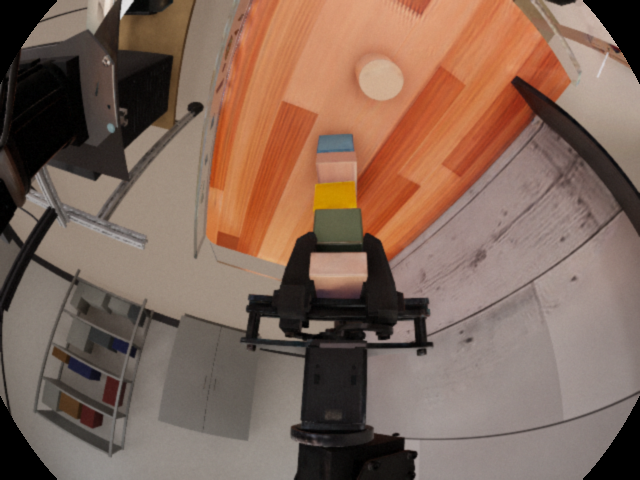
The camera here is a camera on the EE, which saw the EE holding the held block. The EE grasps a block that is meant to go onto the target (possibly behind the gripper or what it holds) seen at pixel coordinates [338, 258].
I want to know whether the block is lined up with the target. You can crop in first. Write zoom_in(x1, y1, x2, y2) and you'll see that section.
zoom_in(300, 200, 410, 310)
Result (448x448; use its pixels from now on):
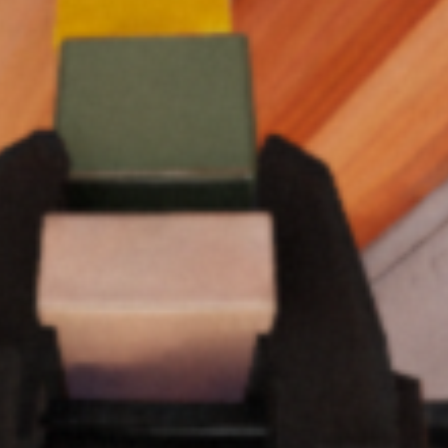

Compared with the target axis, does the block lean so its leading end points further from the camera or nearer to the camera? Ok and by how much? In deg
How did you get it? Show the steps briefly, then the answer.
Leading end at [159, 268]
10 mm back along its center line: [157, 330]
If it were straight, that would be at [158, 330]
The difference has a component of 0.9 px further from the camera
At about 3.56 px/mm, that's 0.9 / 3.56 = 0.3 mm
Its tail end leans asin(0.3 / 10) = 2° that way, so its leading end points nearer to the camera
So: nearer, 2°

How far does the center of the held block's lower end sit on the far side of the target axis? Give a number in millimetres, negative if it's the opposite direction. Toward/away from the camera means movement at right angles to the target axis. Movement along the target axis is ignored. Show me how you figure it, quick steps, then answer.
Leading end at [159, 268], target at [157, 237]
Gap along the axis ≈ 8.5 mm
Pushed straight on, it lands at [159, 219]
Its miss has a component of 18.1 px nearer to the camera
Scale that way ≈ 3.86 px/mm
Offset = 18.1 / 3.86 = 4.7 mm
So: -4.7
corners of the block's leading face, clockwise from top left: [42, 209], [271, 209], [257, 318], [64, 317]
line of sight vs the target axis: 56°
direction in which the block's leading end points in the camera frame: [0.06, -0.79, 0.60]
